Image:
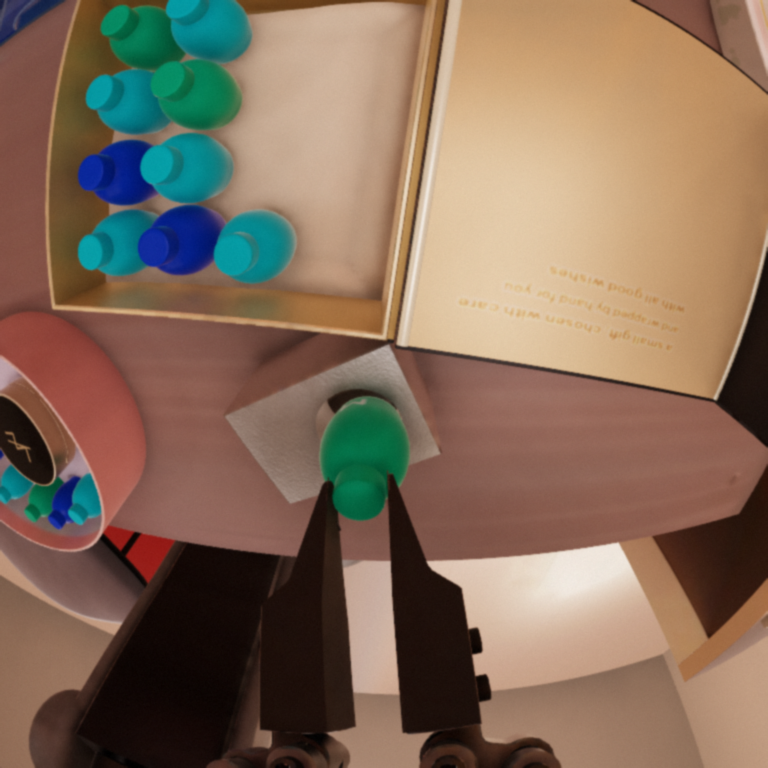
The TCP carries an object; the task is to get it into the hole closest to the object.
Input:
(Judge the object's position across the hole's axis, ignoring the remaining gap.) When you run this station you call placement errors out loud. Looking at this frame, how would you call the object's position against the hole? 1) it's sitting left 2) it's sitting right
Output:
2

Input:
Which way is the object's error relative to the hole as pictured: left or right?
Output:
Right

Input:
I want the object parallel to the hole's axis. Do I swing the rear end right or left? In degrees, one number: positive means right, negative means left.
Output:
1

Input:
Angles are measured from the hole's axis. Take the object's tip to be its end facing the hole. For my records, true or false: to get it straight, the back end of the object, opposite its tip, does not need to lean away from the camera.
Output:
False

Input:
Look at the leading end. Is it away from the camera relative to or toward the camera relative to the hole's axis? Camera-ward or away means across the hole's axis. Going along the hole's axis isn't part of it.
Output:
toward

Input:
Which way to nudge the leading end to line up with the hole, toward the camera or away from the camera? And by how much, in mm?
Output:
away, 2.5 mm

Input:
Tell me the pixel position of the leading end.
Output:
x=368, y=426

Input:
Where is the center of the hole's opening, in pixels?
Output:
x=359, y=427

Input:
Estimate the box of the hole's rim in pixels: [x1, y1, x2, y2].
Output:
[316, 389, 403, 462]

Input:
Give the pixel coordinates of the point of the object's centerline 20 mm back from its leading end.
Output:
x=364, y=457

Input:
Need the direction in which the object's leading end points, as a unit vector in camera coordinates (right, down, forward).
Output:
[0.02, -0.35, 0.93]

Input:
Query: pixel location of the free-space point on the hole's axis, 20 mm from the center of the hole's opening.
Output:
x=355, y=463

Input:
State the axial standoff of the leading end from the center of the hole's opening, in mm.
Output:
2.3 mm

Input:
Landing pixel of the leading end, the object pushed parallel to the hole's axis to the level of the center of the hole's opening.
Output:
x=368, y=422

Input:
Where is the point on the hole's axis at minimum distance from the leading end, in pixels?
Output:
x=358, y=431

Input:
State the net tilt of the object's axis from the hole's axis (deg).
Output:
6 degrees
